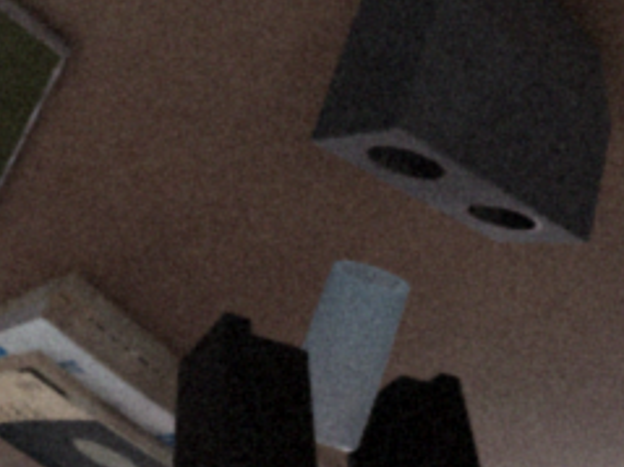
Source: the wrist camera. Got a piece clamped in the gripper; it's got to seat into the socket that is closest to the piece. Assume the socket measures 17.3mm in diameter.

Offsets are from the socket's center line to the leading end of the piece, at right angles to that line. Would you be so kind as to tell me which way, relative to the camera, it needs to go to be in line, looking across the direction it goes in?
Away from the camera

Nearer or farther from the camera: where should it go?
farther

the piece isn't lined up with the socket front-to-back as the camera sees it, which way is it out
forward, toward the camera

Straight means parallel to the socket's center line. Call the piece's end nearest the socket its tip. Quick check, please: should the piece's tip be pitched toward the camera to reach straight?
Yes

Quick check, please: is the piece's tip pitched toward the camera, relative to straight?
No

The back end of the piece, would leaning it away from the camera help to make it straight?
Yes
